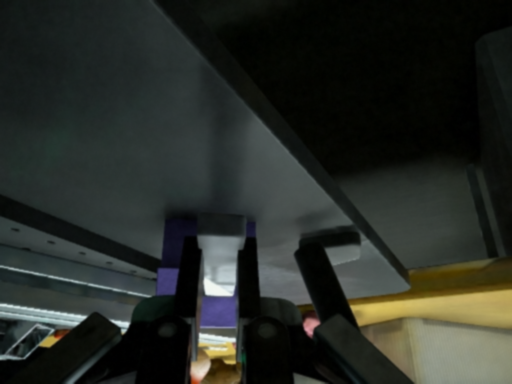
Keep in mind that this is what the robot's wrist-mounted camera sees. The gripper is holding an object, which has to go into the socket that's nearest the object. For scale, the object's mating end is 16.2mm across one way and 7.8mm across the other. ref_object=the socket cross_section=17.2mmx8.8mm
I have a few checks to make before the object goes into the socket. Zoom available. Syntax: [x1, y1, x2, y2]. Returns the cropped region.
[170, 240, 270, 340]
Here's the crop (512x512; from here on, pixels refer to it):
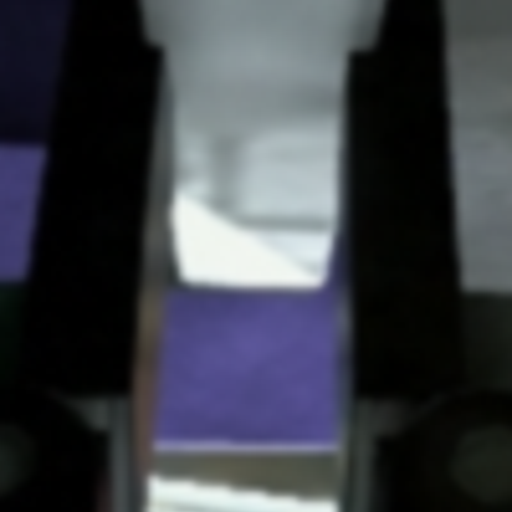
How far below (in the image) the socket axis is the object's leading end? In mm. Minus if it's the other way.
0.6
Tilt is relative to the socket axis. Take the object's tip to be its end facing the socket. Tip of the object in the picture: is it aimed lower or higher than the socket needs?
lower
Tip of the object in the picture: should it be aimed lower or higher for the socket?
higher
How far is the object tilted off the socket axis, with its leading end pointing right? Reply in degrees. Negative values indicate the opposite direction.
1
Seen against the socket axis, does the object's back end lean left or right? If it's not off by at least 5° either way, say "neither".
neither
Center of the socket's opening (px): [234, 246]
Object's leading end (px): [255, 251]
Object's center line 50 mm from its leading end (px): [261, 163]
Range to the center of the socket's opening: 25.8 cm
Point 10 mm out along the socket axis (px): [235, 245]
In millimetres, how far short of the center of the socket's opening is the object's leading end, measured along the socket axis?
Hard to tell from nearly end-on: about 0 to 24 mm. A look from the side would settle it.
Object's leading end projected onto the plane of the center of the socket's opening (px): [255, 252]
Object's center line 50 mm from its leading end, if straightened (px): [266, 243]
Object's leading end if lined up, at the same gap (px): [234, 246]
